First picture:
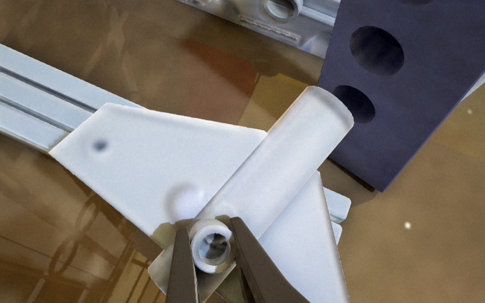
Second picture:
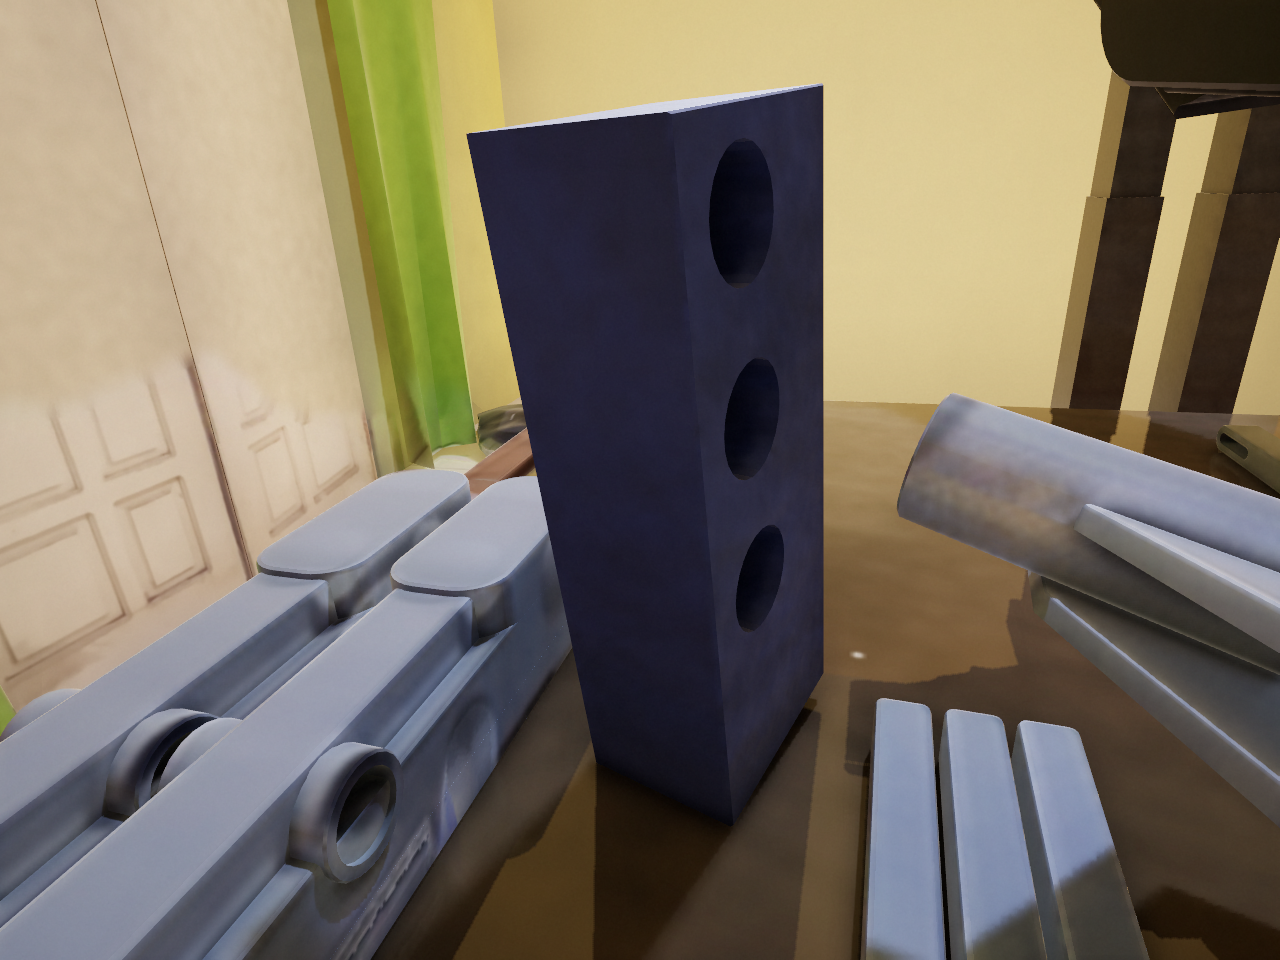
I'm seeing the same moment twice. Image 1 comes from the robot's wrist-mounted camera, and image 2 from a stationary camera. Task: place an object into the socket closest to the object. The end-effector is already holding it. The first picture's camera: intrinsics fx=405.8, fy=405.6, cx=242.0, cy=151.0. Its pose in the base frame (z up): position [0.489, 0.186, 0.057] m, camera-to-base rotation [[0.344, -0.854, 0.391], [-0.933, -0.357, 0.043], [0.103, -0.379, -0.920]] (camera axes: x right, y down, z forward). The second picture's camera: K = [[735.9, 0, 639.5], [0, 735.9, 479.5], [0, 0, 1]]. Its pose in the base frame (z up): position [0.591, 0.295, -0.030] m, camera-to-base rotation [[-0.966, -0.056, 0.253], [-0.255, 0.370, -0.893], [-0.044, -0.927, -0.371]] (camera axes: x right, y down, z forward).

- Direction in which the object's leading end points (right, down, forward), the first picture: [0.65, -0.74, 0.14]
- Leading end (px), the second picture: (924, 454)
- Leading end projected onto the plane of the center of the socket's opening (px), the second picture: (753, 428)
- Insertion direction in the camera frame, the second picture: [-0.83, -0.18, 0.53]

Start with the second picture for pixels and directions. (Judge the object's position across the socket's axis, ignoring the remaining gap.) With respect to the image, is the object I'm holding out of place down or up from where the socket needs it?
down

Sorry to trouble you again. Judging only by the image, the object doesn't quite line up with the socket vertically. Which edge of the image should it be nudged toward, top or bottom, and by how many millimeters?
Top, 2 mm
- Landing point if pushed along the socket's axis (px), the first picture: (374, 55)
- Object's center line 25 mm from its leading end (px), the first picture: (288, 155)
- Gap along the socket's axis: 32 mm
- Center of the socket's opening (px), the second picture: (753, 419)
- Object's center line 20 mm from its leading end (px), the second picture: (1046, 500)

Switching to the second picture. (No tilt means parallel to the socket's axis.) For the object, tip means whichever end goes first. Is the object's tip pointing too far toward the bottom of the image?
No

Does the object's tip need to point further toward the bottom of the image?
Yes
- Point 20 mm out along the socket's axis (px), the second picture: (854, 434)
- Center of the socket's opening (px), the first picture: (375, 51)
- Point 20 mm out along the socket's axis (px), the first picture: (349, 82)
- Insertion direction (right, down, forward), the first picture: [0.63, -0.69, 0.35]

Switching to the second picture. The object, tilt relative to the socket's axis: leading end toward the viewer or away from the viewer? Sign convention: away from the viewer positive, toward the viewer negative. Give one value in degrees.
-3
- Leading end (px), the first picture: (329, 106)

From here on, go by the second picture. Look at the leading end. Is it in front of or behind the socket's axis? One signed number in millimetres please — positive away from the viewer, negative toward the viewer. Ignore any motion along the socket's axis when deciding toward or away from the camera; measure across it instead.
1

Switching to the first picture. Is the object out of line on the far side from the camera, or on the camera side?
On the far side from the camera, 2 mm.

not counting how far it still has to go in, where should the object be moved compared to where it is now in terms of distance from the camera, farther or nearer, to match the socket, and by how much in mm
nearer, 2 mm
